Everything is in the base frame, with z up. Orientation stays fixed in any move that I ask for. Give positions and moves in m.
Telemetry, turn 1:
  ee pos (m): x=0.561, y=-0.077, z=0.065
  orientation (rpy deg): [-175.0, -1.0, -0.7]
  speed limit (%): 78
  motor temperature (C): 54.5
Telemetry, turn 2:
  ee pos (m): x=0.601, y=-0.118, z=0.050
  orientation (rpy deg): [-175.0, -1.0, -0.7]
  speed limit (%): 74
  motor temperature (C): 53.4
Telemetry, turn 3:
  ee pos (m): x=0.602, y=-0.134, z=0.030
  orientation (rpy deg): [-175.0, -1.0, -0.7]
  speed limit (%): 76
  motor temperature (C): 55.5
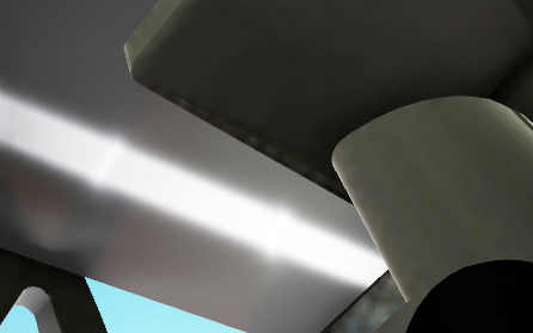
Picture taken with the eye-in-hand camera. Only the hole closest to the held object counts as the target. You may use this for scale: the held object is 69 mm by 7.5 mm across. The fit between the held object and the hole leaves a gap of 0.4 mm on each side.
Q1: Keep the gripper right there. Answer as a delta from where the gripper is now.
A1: x=0.000, y=0.000, z=0.000
